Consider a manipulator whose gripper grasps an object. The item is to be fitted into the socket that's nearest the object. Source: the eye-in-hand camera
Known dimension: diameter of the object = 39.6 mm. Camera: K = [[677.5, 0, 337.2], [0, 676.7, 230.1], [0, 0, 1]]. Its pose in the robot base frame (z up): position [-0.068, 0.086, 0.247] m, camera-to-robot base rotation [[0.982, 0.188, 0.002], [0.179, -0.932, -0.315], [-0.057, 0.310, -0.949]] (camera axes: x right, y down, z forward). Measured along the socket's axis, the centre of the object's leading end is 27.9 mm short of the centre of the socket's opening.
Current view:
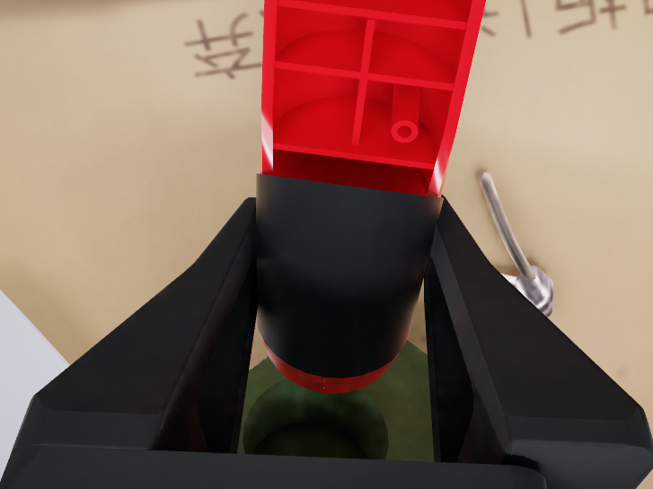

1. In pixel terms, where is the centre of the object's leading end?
(330, 337)

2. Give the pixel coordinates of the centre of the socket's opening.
(316, 435)

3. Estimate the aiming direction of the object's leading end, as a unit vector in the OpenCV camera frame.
[-0.09, 0.73, 0.68]

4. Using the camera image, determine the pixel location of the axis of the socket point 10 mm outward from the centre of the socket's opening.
(319, 416)

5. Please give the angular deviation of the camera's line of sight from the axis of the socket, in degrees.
30 deg

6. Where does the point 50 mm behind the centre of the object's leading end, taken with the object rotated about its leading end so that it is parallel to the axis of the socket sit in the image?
(351, 194)

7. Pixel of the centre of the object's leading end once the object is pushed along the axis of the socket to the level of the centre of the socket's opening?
(322, 395)

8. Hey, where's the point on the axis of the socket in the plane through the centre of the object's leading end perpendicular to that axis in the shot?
(324, 378)

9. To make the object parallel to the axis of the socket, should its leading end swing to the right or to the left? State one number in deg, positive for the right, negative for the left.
-1

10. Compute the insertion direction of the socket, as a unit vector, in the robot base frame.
[0.04, -0.90, -0.43]

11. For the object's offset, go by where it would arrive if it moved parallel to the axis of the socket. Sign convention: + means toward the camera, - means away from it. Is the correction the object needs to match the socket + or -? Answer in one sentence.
The correction is +.

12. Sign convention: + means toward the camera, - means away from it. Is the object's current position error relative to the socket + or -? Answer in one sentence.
The error is -.

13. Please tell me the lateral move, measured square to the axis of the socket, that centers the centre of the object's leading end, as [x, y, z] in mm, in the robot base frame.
[0.3, -5.6, 11.8]

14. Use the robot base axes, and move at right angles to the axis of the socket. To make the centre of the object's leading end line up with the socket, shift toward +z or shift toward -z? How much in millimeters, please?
+z, 11.8 mm

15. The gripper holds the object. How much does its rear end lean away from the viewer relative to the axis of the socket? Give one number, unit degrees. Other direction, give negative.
1

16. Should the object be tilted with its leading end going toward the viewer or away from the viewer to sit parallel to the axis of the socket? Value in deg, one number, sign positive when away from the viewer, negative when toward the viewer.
1

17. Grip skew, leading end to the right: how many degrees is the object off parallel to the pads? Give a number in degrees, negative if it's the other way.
-4
